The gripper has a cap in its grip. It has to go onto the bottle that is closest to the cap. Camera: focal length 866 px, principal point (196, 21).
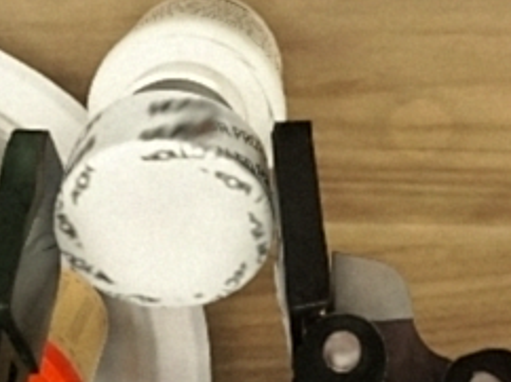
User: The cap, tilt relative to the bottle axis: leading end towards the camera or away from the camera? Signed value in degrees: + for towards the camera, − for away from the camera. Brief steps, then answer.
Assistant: Leading end at (169, 167)
10 mm back along its center line: (165, 203)
If it were straight, that would be at (163, 185)
The difference has a component of 17.3 px away from the camera
At about 5.25 px/mm, that's 17.3 / 5.25 = 3.3 mm
Its back end leans asin(3.3 / 10) = 19° that way, so its leading end points towards the camera
Answer: 19
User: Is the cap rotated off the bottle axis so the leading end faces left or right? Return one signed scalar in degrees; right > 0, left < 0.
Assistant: -9
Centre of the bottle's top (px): (176, 144)
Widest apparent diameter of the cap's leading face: 197 px
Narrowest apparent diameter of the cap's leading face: 154 px
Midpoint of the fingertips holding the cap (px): (166, 147)
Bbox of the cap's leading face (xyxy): [70, 86, 267, 240]
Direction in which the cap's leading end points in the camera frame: [0.03, -0.50, 0.87]
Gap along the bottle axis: 13.4 mm
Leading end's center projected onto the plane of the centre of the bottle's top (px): (176, 147)
